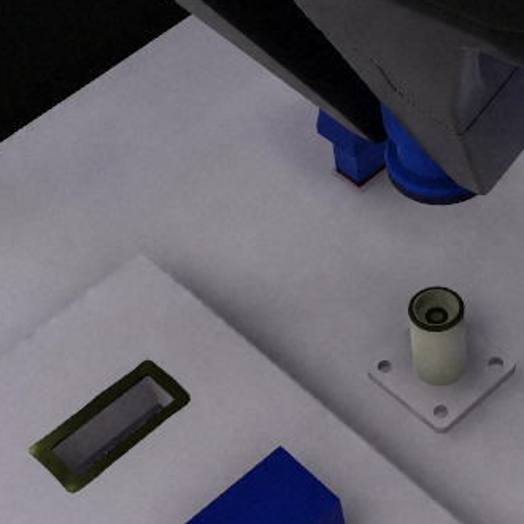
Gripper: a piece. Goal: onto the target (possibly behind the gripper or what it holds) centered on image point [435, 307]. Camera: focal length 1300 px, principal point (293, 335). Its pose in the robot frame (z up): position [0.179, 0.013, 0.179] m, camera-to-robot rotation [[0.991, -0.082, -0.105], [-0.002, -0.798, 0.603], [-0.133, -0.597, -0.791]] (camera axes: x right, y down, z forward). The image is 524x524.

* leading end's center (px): (442, 166)
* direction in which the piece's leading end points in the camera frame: [0.16, 0.56, 0.81]
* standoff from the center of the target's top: 30 mm
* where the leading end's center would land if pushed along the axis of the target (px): (451, 309)
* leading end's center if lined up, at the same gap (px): (425, 164)

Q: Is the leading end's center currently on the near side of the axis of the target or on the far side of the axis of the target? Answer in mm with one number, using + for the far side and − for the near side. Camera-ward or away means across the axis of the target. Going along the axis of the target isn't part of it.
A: -1

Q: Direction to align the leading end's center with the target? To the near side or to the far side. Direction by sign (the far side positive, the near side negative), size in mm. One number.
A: +1

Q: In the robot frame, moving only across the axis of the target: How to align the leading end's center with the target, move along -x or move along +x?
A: -x

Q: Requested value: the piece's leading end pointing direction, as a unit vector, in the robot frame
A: [0.03, 0.04, -1.00]

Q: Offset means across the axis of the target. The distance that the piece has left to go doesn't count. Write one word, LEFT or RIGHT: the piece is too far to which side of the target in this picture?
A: RIGHT

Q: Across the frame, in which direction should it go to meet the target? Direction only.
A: left

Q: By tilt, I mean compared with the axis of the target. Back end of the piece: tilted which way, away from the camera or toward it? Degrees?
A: Toward the camera, 2°
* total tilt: 3 degrees
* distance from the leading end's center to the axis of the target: 2 mm
